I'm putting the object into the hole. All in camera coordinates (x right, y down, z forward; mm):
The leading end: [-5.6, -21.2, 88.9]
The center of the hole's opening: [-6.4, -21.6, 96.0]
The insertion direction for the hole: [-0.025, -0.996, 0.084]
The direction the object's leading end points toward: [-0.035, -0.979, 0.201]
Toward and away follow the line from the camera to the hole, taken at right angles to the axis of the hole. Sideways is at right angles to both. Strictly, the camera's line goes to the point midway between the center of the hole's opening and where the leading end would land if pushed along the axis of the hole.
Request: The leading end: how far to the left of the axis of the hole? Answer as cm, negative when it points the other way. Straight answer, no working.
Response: -0.03

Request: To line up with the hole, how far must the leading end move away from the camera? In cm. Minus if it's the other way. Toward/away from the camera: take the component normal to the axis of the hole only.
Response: 0.71

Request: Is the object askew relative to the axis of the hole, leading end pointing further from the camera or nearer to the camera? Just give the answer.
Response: Further
